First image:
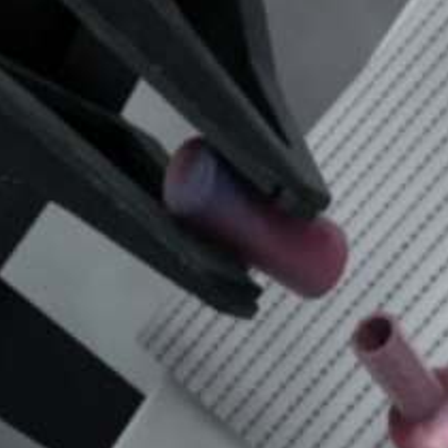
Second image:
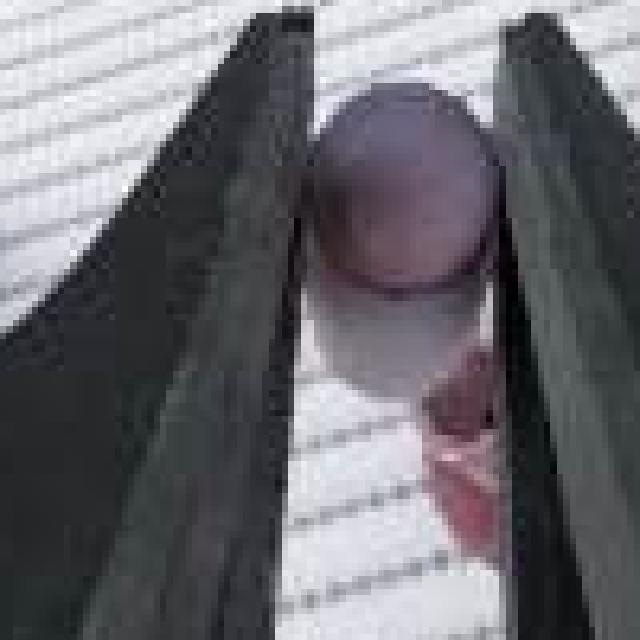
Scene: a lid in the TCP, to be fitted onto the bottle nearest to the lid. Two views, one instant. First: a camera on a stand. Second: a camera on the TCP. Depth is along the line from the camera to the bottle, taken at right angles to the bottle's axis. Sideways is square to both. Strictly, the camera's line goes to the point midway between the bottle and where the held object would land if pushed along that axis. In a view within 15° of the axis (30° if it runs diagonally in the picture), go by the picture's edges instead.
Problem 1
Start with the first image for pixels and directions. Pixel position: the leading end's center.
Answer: [321, 262]
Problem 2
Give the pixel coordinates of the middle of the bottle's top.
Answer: [374, 334]
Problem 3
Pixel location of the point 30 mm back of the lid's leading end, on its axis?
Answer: [202, 186]
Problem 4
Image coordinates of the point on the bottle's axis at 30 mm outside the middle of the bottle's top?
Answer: [310, 244]
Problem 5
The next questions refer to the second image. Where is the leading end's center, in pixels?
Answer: [394, 298]
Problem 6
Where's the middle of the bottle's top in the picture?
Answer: [461, 391]
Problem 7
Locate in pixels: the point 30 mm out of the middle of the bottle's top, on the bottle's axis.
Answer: [382, 324]
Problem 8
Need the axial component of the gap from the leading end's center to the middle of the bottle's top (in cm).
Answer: 2.7 cm
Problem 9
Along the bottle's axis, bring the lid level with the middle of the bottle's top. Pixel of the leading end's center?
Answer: [464, 363]
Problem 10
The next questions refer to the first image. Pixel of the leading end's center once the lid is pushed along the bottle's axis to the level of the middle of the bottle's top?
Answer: [378, 342]
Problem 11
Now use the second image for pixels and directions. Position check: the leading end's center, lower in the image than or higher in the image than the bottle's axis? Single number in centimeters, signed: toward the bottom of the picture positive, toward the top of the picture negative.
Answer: -0.3
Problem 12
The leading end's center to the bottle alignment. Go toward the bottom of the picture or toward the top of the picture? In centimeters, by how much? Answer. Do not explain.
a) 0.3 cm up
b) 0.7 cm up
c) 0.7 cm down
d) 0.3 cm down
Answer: d
